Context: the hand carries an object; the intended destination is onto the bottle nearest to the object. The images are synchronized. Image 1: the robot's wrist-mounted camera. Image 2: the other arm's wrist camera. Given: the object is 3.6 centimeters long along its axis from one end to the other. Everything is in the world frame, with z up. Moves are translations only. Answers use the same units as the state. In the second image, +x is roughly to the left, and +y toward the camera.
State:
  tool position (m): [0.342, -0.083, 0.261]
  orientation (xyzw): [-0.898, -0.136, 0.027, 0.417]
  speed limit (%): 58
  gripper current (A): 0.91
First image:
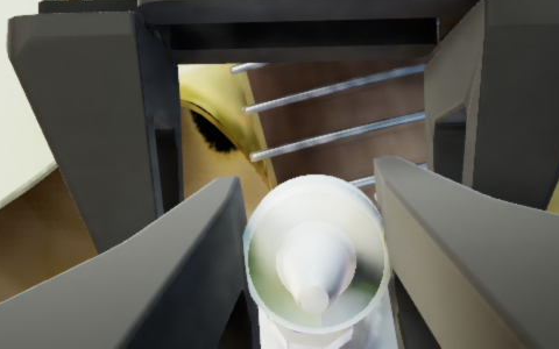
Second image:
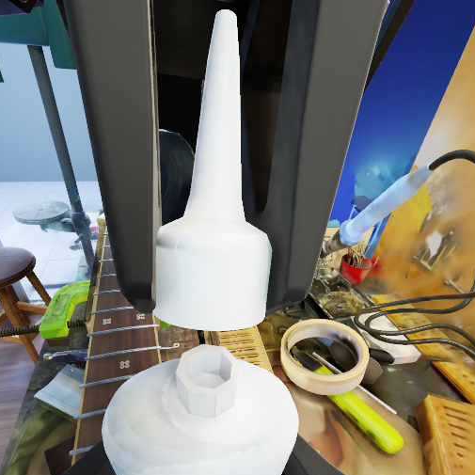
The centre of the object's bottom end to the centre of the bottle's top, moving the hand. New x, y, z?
[0.342, -0.085, 0.244]
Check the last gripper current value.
0.91 A
